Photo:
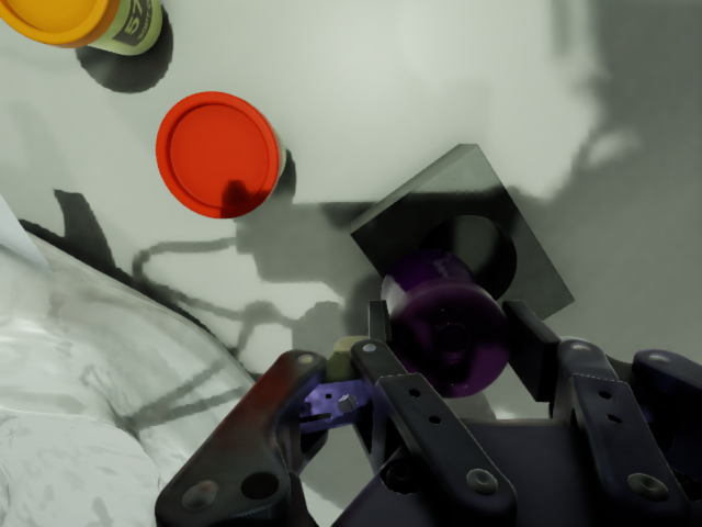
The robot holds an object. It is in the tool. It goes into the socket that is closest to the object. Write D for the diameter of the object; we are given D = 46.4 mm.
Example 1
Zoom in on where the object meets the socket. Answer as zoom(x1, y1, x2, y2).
zoom(230, 110, 540, 420)
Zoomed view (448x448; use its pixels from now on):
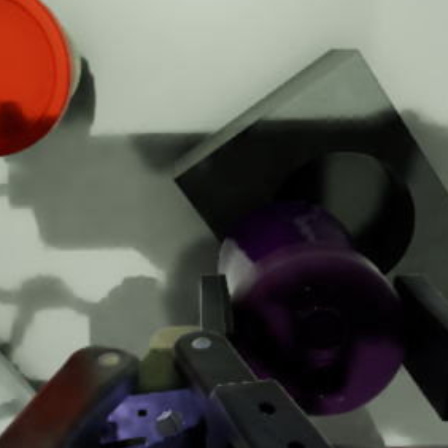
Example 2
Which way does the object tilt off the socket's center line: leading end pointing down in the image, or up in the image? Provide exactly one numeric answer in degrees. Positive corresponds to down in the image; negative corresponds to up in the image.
0
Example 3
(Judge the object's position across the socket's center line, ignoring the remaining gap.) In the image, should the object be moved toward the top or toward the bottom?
Top
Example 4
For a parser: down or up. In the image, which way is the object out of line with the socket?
down
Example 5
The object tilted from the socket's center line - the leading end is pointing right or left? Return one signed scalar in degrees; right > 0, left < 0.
0
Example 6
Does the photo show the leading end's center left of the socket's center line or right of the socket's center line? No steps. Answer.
left
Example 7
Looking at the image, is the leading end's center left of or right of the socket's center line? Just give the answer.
left
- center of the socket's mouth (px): (340, 224)
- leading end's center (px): (286, 265)
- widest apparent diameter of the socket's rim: 151 px
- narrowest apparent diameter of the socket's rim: 137 px
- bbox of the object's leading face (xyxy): [218, 200, 355, 326]
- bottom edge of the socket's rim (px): (334, 292)
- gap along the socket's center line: 1.5 mm
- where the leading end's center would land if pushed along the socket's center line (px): (285, 263)
